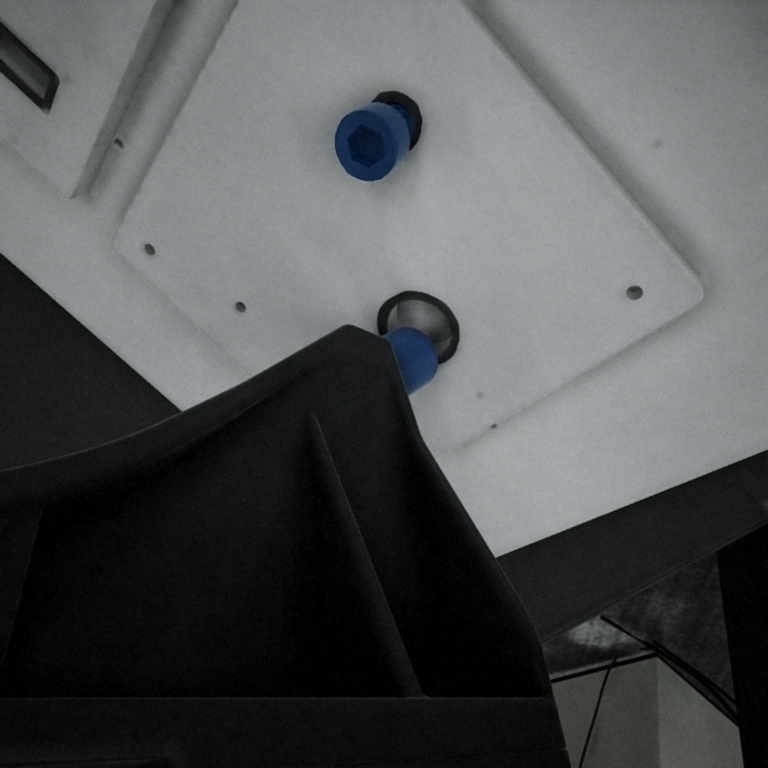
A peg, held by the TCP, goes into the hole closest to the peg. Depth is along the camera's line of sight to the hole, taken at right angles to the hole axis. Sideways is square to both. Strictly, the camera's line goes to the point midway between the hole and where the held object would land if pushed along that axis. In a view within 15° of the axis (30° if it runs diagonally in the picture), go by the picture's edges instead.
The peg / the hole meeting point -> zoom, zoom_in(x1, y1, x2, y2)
zoom_in(340, 270, 490, 420)
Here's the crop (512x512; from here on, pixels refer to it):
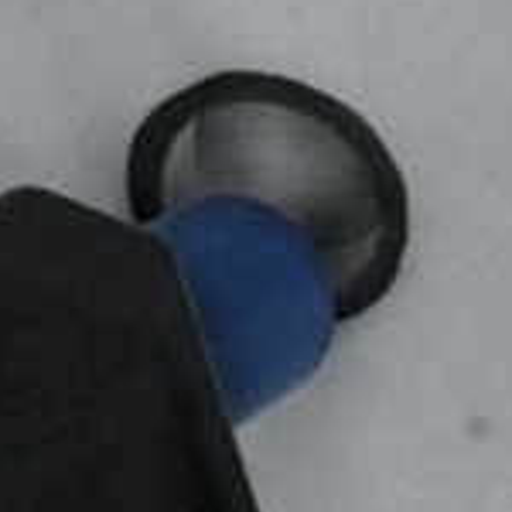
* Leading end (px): [242, 296]
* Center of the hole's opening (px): [267, 205]
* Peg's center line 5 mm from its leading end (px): [208, 316]
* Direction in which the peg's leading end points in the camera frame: [0.53, -0.32, 0.79]
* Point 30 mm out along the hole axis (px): [130, 433]
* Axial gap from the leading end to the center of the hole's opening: 5 mm
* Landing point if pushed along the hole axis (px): [262, 261]
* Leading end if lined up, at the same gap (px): [246, 240]
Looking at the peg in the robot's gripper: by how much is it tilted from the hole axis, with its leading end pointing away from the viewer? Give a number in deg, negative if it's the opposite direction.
6
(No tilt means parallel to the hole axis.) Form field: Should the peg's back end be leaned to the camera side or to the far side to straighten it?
The back end should be leaned 6° to the far side.
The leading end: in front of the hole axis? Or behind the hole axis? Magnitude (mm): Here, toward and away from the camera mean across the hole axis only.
5 mm behind
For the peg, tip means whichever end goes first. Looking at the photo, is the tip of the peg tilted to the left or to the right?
To the right.
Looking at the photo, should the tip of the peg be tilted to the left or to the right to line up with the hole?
To the left.
